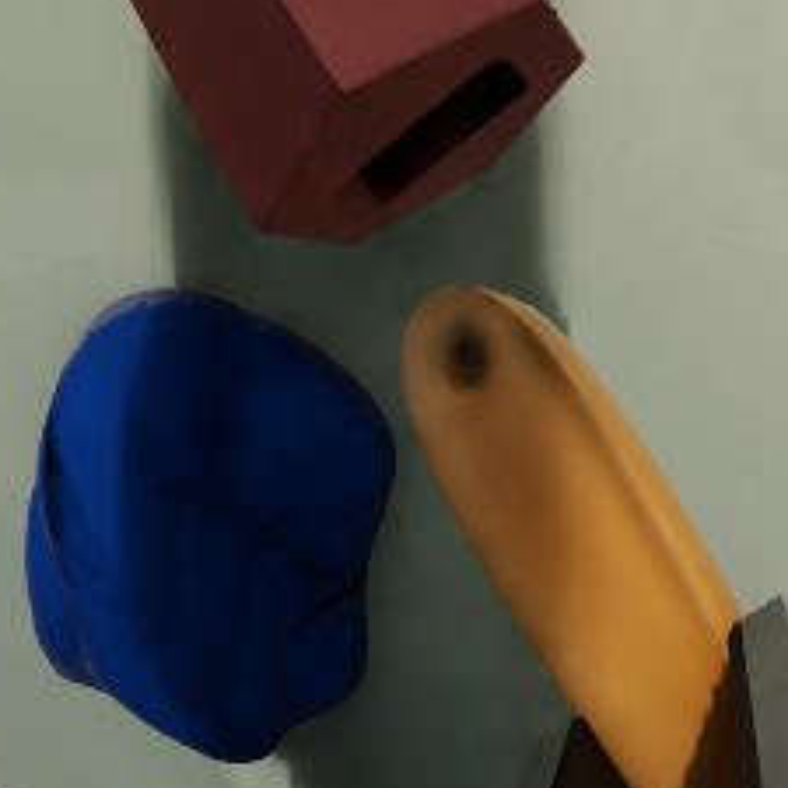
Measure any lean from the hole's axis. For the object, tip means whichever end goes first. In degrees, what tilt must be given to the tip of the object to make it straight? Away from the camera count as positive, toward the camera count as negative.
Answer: -17.5°
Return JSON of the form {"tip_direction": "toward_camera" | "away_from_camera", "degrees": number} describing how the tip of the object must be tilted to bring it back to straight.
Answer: {"tip_direction": "toward_camera", "degrees": 17.5}
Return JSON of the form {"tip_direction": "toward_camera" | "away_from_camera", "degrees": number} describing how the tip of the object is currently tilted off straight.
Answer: {"tip_direction": "away_from_camera", "degrees": 17.5}
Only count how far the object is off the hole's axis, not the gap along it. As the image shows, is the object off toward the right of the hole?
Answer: No
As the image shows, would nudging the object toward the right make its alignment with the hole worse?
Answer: No
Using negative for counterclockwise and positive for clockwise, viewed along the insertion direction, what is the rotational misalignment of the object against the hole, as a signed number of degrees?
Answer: -6.2°
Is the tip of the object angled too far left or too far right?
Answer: Too far right
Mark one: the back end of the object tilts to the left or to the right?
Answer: left
